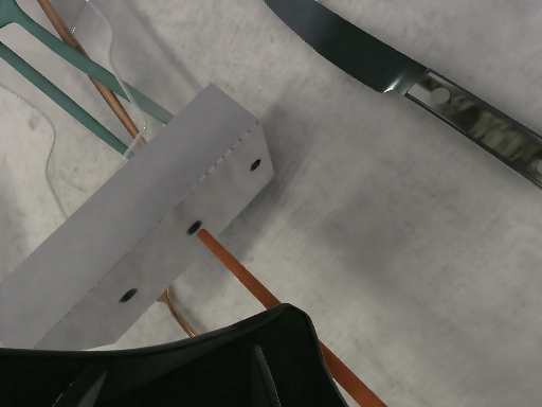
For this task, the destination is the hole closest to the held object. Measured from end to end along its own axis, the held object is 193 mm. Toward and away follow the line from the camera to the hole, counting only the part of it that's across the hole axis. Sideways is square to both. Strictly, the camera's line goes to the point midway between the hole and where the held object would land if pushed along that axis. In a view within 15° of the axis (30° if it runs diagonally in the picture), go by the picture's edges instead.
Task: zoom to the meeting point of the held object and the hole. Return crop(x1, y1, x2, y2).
crop(150, 190, 260, 300)
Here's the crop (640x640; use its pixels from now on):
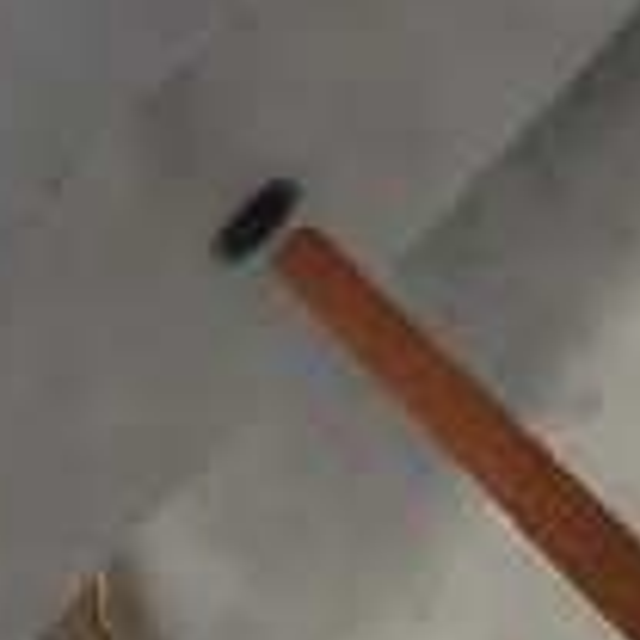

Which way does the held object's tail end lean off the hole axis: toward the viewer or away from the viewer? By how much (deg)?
1° toward

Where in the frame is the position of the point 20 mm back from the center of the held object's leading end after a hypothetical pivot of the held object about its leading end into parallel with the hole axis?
(469, 420)

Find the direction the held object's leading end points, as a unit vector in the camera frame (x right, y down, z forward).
[-0.72, -0.63, 0.29]

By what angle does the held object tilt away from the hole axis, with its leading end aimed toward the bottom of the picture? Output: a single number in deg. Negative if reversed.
-1

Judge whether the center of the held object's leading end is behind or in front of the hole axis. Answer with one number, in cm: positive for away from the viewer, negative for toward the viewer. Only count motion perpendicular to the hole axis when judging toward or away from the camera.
-0.26

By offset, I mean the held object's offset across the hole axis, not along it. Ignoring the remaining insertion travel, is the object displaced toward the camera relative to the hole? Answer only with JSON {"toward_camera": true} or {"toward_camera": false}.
{"toward_camera": true}

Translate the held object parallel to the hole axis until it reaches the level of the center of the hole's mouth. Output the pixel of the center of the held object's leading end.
(253, 207)

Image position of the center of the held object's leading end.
(290, 244)

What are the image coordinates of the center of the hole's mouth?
(256, 221)
